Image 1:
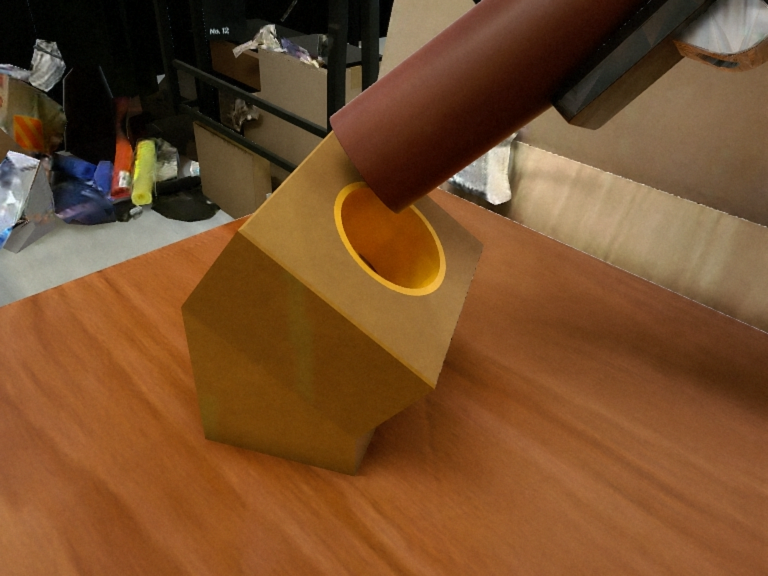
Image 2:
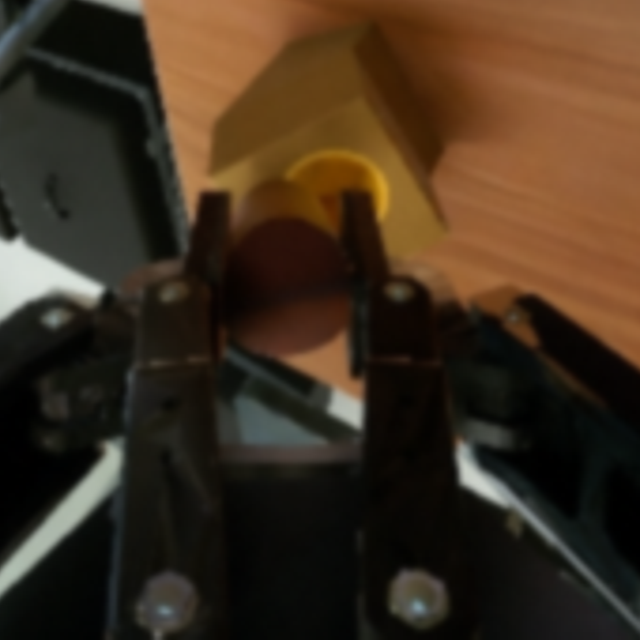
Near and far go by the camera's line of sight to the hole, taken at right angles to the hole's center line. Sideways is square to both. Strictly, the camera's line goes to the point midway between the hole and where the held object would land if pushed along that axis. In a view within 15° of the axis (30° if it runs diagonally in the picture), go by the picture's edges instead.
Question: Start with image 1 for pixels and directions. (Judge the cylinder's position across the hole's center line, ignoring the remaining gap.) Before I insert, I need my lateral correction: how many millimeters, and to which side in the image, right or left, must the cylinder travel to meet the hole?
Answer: 15.9 mm, right
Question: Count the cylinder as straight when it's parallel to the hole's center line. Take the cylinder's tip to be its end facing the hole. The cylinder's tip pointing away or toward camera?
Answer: toward
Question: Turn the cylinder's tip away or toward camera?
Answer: away
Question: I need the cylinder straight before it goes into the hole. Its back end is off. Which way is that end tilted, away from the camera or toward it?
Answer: Away from the camera.
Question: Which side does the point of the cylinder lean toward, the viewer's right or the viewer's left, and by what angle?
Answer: The viewer's left, 11.0°
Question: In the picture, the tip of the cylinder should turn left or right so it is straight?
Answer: right
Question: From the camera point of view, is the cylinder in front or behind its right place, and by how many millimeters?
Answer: Behind, 2.8 mm
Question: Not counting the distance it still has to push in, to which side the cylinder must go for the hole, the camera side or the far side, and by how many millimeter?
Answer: To the camera side, 2.8 mm.
